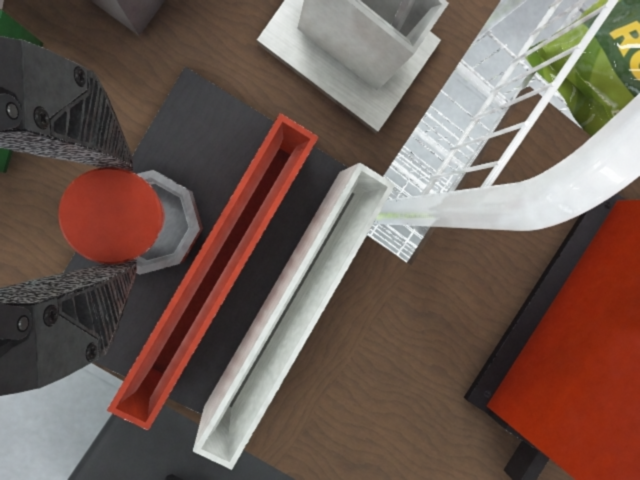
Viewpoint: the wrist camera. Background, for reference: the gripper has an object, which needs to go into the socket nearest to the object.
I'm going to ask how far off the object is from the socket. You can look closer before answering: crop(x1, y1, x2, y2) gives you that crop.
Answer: crop(70, 140, 250, 320)
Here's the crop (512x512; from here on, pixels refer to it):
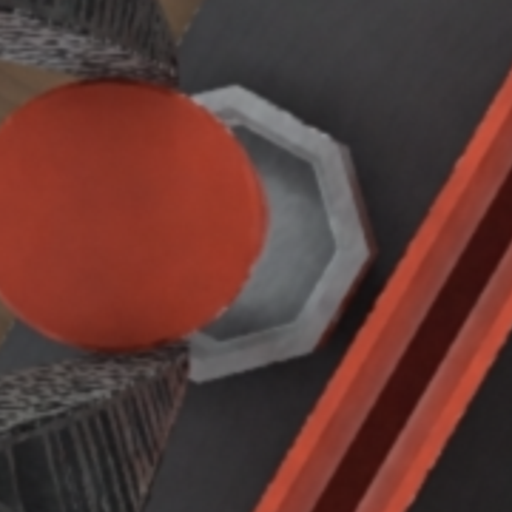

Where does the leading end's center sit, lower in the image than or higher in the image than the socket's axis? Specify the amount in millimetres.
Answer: Higher, 3.9 mm

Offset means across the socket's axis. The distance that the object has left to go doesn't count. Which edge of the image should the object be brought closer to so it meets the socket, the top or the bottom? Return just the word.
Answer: bottom

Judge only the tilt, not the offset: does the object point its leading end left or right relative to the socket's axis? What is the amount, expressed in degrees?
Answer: Left, 1.5 deg

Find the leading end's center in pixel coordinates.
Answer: (171, 214)

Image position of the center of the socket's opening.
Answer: (217, 233)

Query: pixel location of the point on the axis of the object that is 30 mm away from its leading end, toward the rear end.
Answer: (122, 215)

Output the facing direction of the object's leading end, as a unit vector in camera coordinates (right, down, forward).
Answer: [-0.17, -0.06, 0.98]

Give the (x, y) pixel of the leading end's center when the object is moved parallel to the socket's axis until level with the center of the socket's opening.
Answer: (214, 213)

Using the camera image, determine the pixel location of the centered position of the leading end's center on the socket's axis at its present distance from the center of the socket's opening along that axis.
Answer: (174, 237)

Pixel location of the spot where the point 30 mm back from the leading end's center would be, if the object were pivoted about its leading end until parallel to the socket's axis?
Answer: (116, 216)
